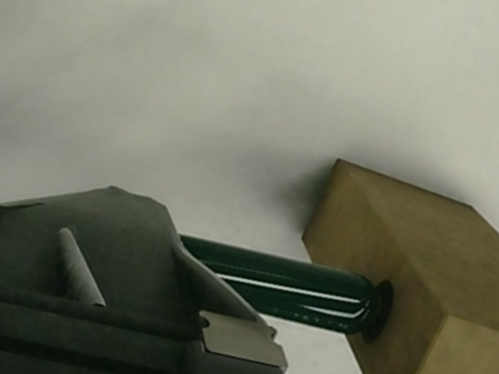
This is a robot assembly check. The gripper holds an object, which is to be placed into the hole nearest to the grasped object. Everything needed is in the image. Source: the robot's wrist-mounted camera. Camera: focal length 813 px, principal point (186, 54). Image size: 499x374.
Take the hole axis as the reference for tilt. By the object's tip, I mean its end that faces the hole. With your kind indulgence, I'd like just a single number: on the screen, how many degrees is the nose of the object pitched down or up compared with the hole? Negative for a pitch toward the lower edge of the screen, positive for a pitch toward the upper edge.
+4.2°
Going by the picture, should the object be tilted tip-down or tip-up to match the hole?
tip-down
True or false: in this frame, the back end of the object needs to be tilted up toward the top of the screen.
True
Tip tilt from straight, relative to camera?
2.2° away from the camera.
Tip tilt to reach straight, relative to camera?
2.2° toward the camera.
